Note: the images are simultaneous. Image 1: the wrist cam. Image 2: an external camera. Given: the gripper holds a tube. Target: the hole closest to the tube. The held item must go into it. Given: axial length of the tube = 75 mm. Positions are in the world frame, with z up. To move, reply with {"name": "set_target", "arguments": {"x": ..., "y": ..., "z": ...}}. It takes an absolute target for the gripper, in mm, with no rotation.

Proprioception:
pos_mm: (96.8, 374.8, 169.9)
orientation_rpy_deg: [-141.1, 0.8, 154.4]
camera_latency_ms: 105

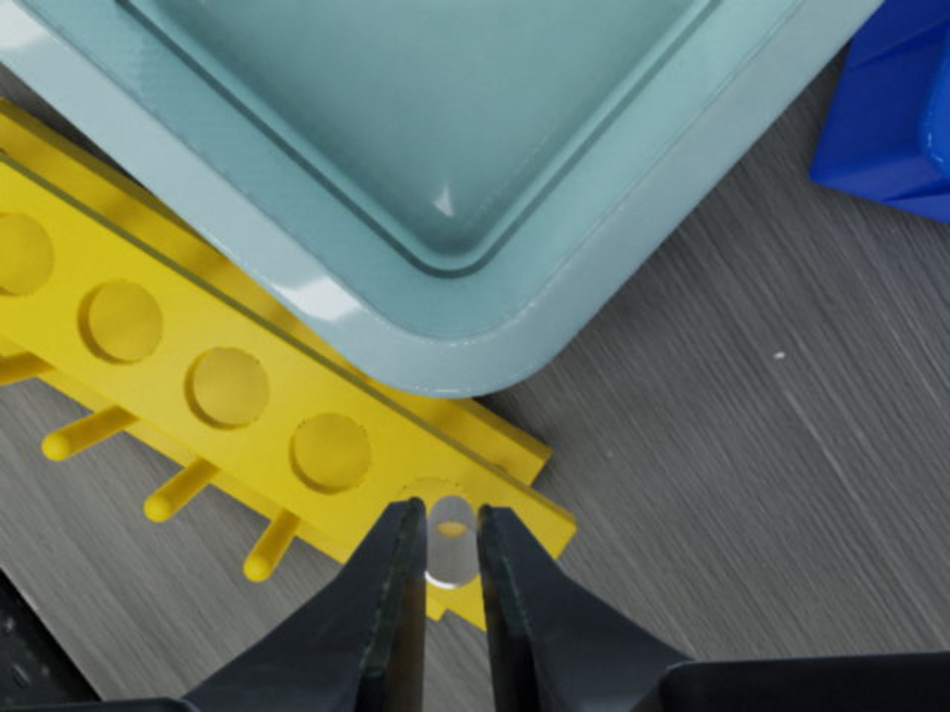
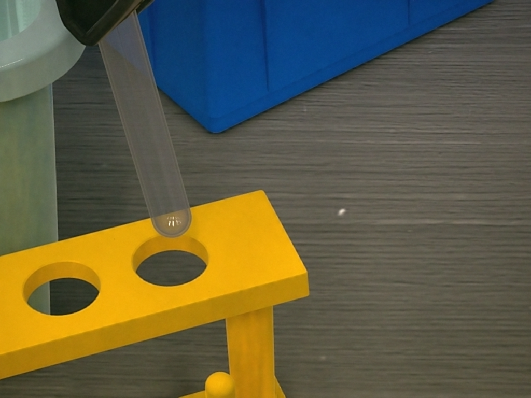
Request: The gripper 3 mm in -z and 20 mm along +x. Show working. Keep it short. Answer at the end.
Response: Now at (96.8, 374.8, 169.9)
Move by (20.0, 0.0, -3.0)
x: 96.8 + 20.0 = 116.8
y: 374.8 + 0.0 = 374.8
z: 169.9 - 3.0 = 166.9
=> {"name": "set_target", "arguments": {"x": 116.8, "y": 374.8, "z": 166.9}}
